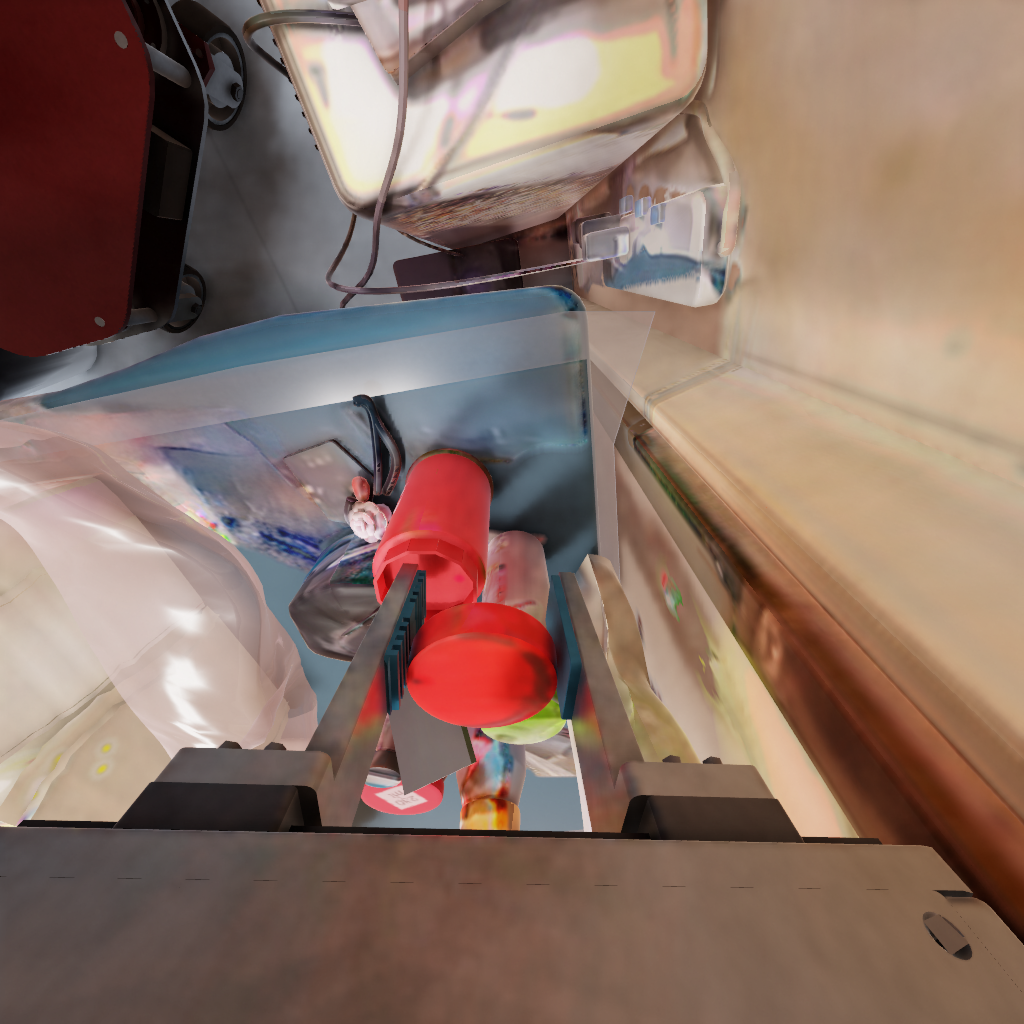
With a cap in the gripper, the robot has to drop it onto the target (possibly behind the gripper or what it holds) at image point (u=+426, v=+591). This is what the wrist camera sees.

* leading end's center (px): (484, 653)
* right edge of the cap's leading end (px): (553, 661)
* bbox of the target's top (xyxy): [373, 550, 477, 626]
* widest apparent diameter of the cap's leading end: 143 px
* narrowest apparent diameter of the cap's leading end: 97 px
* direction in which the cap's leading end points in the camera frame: [-0.01, -0.51, 0.86]
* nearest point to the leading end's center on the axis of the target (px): (411, 656)
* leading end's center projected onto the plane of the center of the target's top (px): (487, 588)

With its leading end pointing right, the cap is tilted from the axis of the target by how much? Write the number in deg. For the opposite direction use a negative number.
+1

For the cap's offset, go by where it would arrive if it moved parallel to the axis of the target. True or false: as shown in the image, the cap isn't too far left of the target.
True

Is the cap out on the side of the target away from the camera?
No
